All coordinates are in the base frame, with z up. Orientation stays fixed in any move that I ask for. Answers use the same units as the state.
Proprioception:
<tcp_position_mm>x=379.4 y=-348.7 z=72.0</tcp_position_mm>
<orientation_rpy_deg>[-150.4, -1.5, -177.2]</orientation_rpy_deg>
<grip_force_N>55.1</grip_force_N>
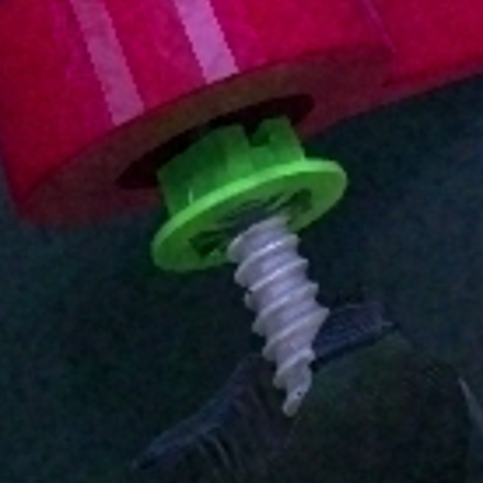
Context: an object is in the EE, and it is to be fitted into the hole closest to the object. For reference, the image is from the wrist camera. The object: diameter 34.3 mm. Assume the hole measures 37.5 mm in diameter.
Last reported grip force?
55.1 N

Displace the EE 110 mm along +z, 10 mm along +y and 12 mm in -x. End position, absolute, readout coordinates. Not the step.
x=367.4 y=-338.7 z=182.0
